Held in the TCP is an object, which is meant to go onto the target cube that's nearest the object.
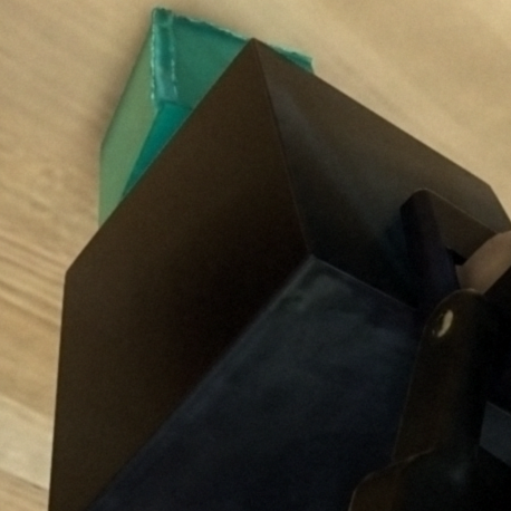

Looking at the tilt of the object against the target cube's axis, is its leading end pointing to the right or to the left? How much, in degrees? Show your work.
Leading end at (284, 226)
50 mm back along its center line: (325, 400)
If it were straight, that would be at (327, 405)
The difference has a component of 0.9 px to the left
At about 5.85 px/mm, that's 0.9 / 5.85 = 0.2 mm
Its rear end leans asin(0.2 / 50) = 0° that way
So: 0°
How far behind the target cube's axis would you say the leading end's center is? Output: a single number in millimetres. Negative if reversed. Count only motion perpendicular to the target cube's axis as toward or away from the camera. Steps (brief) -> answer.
Leading end at (284, 226), target cube at (217, 202)
Gap along the axis ≈ 20.7 mm
Pushed straight on, it lands at (271, 171)
Its miss has a component of 19.2 px toward the viewer
Scale that way ≈ 3.47 px/mm
Offset = 19.2 / 3.47 = 5.5 mm
So: -5.5
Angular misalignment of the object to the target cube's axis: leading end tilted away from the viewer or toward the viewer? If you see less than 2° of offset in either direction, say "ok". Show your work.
Leading end at (284, 226)
50 mm back along its center line: (325, 400)
If it were straight, that would be at (327, 405)
The difference has a component of 5.0 px toward the viewer
At about 3.99 px/mm, that's 5.0 / 3.99 = 1.3 mm
Its rear end leans asin(1.3 / 50) = 1° that way, so its leading end points away from the viewer
So: ok
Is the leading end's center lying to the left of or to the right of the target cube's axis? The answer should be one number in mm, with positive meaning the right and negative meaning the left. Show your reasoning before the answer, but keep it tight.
Leading end at (284, 226), target cube at (217, 202)
Gap along the axis ≈ 20.7 mm
Pushed straight on, it lands at (271, 171)
Its miss has a component of 58.7 px to the right
Scale that way ≈ 4.34 px/mm
Offset = 58.7 / 4.34 = 13.5 mm
So: 13.5
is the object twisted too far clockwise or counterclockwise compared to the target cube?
clockwise
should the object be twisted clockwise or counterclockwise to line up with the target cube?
counterclockwise
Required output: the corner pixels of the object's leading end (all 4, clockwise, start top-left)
(251, 33), (492, 183), (310, 380), (63, 272)
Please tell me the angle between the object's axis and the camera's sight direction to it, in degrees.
38
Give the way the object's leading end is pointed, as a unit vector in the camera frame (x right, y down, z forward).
[-0.22, -0.48, 0.85]
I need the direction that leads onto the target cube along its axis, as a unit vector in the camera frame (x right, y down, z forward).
[-0.22, -0.50, 0.84]
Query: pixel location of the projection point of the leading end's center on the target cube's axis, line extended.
(226, 259)
